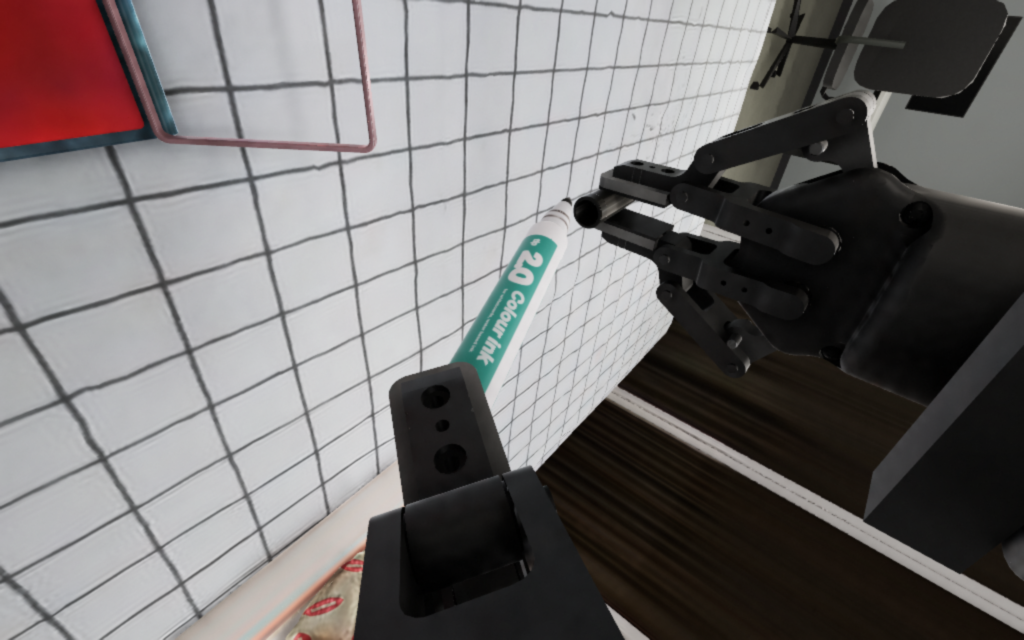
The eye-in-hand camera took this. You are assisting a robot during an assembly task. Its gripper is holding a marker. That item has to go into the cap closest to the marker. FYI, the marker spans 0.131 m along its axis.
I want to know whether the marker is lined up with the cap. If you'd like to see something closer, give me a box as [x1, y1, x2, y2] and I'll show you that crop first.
[490, 100, 650, 260]
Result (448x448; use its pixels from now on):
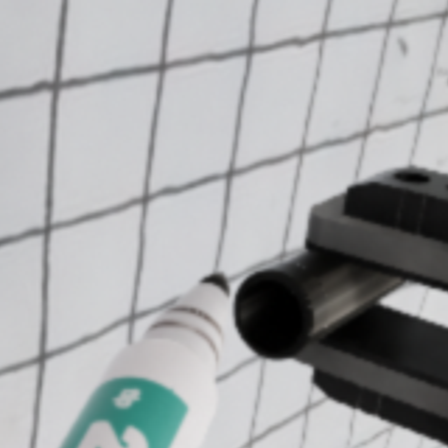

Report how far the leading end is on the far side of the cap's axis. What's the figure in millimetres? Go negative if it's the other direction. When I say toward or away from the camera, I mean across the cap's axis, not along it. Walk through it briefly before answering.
Leading end at (221,276), cap at (270,316)
Gap along the axis ≈ 24.7 mm
Pushed straight in, it lands at (302,237)
Its miss has a component of 62.3 px towards the camera
Scale that way ≈ 5.04 px/mm
Offset = 62.3 / 5.04 = 12.4 mm
Answer: -12.4

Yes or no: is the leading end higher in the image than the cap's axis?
Yes

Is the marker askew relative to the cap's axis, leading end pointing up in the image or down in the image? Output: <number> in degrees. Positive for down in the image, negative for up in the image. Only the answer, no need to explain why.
-20

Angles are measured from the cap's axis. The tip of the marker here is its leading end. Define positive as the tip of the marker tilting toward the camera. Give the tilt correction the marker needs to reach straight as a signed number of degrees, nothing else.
9
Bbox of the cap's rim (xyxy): [238, 280, 302, 352]
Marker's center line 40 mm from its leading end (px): (142,425)
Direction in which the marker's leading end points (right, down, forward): [0.34, -0.67, 0.66]
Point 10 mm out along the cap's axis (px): (239,333)
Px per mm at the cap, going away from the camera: 4.8
